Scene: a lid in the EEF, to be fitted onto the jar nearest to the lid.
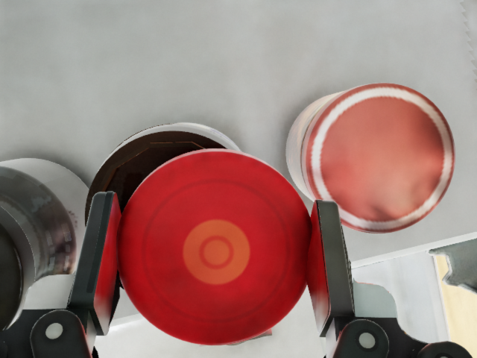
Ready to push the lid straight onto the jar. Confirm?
No. Move the lid 14.9 mm left and 5.7 mm up in the image. Then push it straight on.

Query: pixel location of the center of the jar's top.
(172, 223)

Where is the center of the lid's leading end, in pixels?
(215, 243)

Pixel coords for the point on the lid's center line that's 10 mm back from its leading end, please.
(216, 251)

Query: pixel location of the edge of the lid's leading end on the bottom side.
(216, 333)

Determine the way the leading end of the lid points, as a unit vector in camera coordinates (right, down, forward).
[-0.06, -0.13, 0.99]

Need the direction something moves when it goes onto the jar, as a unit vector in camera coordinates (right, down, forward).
[-0.04, -0.11, 0.99]

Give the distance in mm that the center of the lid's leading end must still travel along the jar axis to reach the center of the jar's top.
Can't tell exactly when looking along the axis: roughly 3 to 20 mm. A look from the side would help.

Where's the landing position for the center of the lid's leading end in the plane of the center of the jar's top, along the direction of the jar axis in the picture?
(216, 239)
